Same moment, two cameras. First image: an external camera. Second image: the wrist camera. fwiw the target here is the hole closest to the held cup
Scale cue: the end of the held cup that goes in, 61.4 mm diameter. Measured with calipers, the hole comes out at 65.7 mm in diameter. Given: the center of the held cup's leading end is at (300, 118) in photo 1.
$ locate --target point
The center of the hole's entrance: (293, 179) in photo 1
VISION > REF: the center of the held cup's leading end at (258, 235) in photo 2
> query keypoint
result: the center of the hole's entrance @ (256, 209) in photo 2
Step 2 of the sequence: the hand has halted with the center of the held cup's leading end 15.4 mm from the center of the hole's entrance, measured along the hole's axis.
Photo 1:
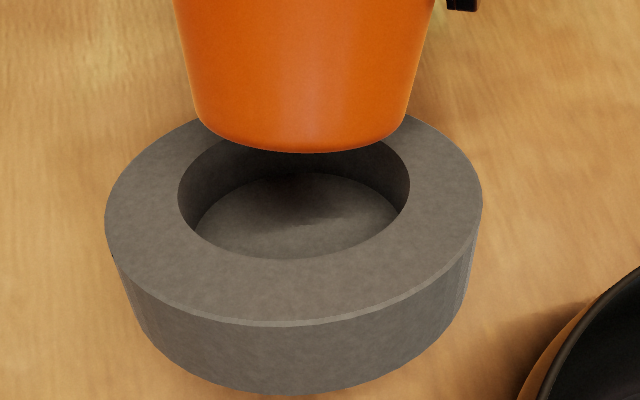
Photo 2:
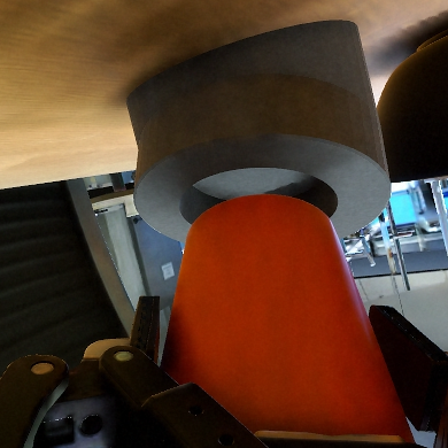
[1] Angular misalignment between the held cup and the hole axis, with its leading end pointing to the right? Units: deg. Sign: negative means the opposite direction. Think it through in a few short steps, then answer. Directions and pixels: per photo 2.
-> Leading end at (258, 235)
50 mm back along its center line: (267, 360)
If it were straight, that would be at (262, 366)
The difference has a component of 5.6 px to the right
At about 3.02 px/mm, that's 5.6 / 3.02 = 1.9 mm
Its rear end leans asin(1.9 / 50) = 2° that way, so its leading end points to the left
Answer: -2
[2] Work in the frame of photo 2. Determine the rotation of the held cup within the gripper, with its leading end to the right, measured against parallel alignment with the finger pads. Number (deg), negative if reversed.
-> 2
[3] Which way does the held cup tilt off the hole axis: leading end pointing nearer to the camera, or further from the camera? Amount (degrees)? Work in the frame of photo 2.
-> 11 deg further
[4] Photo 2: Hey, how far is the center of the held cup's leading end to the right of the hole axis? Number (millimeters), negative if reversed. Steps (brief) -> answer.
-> Leading end at (258, 235), hole at (256, 209)
Gap along the axis ≈ 15.4 mm
Pushed straight in, it lands at (257, 200)
Its miss has a component of 1.9 px to the right
Scale that way ≈ 2.44 px/mm
Offset = 1.9 / 2.44 = 0.8 mm
Answer: 0.8
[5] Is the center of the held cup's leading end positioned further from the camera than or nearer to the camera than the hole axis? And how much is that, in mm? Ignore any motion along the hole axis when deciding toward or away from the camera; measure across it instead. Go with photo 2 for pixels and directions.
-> 7.7 mm nearer
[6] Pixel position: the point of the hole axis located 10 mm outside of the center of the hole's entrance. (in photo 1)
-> (291, 149)
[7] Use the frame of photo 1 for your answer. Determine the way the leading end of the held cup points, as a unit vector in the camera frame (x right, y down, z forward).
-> [-0.04, 0.88, 0.47]
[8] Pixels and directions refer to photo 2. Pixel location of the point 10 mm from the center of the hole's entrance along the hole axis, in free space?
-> (256, 230)
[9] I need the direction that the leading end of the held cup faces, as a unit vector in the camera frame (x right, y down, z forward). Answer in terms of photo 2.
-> [0.05, -0.80, 0.59]
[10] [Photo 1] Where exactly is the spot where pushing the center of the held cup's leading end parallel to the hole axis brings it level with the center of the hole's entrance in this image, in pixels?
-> (303, 164)
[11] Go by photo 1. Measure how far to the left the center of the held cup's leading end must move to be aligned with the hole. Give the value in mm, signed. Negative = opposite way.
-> 3.1
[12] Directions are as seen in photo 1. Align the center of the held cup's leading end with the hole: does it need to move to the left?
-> Yes
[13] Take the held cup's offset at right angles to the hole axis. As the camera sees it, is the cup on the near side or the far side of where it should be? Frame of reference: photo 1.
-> the far side
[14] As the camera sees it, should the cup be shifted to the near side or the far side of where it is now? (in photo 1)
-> the near side
